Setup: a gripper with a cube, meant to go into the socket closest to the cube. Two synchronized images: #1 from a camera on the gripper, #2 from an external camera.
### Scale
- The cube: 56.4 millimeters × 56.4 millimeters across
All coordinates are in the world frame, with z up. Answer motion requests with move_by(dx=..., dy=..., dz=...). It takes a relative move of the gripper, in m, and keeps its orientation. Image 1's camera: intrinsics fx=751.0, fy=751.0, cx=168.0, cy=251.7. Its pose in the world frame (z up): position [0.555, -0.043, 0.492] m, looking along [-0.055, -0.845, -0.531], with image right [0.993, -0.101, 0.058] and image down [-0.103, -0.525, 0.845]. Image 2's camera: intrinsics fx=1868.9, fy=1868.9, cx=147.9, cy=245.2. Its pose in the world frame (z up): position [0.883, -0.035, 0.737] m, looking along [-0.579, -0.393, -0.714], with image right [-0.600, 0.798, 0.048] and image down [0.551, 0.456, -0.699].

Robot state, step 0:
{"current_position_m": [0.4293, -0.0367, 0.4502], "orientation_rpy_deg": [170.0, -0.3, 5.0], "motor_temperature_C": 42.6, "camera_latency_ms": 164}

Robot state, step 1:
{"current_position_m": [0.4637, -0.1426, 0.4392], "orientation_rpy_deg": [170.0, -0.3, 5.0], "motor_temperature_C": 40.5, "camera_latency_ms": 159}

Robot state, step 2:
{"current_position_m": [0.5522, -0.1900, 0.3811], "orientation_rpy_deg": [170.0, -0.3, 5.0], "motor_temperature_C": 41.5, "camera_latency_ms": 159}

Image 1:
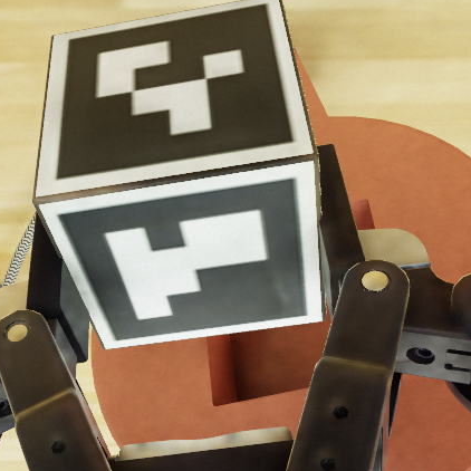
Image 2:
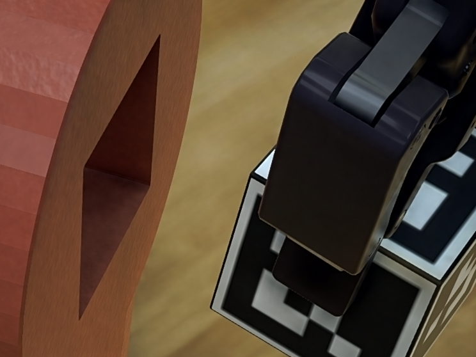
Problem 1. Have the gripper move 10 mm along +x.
move_by(dx=0.0100, dy=0.0000, dz=0.0000)
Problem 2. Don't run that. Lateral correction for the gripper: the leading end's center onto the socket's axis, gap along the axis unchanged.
move_by(dx=0.0128, dy=0.0040, dz=-0.0012)
